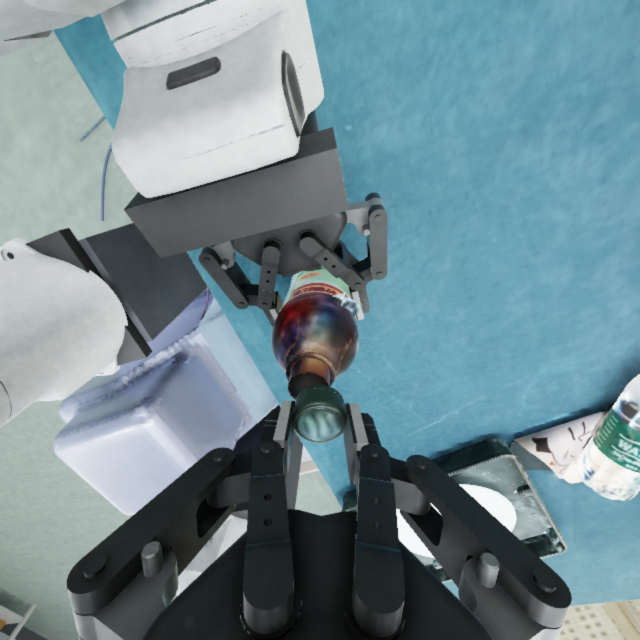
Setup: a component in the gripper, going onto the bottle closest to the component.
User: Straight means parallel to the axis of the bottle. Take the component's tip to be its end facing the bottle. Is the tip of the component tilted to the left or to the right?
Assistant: The tip is tilted to the left.
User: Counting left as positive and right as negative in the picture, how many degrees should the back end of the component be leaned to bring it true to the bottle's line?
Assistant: 3°
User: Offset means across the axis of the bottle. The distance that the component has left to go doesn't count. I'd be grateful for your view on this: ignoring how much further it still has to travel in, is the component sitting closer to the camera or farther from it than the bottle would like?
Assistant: farther
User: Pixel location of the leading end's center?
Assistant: (319, 404)
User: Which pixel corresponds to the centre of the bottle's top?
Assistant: (308, 388)
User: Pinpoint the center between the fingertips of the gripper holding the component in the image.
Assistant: (319, 423)
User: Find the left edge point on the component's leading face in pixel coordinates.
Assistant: (295, 402)
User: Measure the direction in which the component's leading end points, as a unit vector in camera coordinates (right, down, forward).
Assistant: [0.00, -0.45, 0.89]
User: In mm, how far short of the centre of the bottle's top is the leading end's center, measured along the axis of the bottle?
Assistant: 11 mm
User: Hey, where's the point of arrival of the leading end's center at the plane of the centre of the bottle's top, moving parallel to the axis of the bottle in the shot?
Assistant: (320, 391)
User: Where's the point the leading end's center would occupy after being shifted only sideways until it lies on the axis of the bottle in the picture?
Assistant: (306, 401)
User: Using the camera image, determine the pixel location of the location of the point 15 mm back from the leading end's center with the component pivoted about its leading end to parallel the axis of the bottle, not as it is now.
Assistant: (318, 424)
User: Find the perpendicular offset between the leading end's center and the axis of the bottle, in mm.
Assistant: 8 mm
